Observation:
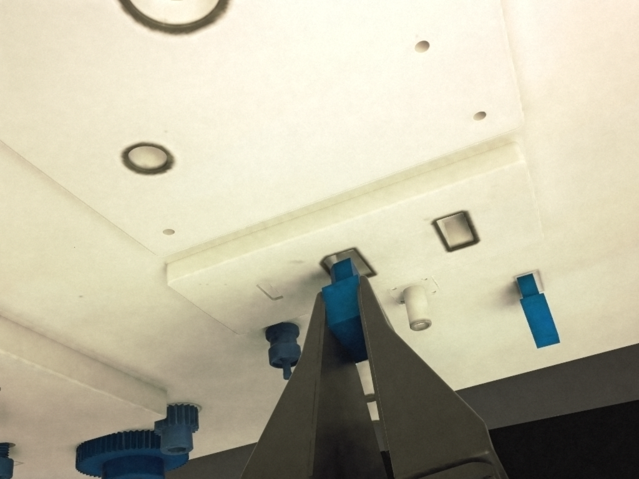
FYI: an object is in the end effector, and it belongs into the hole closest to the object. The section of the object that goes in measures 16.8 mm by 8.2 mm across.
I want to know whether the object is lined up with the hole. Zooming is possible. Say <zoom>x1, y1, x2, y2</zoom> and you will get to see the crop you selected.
<zoom>250, 210, 420, 380</zoom>
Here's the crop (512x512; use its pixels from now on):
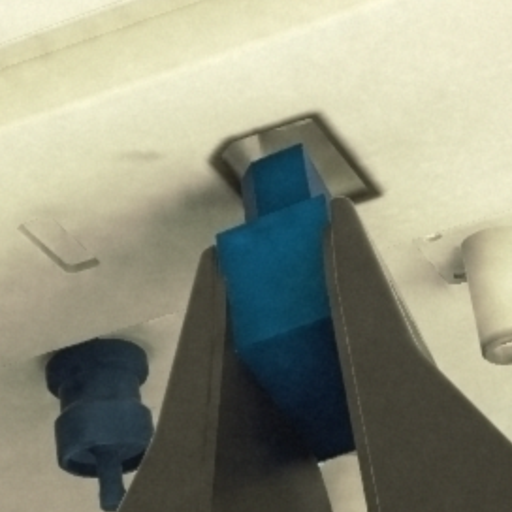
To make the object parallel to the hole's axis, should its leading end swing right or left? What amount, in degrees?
0°
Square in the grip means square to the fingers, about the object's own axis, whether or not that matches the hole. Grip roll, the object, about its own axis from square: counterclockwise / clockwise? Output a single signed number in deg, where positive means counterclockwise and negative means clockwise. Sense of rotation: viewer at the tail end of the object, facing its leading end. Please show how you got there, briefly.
Across its leading end, its midline runs from [262, 216] to [329, 191]
Square in the fingers, that would run from [262, 216] to [329, 190]
So it's rolled about 2° clockwise
Answer: -2
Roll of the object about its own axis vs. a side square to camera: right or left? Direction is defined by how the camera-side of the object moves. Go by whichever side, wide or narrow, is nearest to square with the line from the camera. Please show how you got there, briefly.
Across its leading end, its midline runs from [262, 216] to [329, 191]
Square to the camera, that would run from [259, 209] to [332, 197]
So it's rolled about 15° left
Answer: Left
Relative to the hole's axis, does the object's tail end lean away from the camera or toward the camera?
Toward
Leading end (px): [295, 203]
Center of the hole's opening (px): [293, 173]
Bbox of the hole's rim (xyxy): [223, 120, 368, 216]
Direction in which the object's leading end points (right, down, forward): [-0.09, -0.67, 0.74]
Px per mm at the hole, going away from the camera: 4.4
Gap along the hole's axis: 3.7 mm
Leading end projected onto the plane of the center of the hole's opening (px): [290, 174]
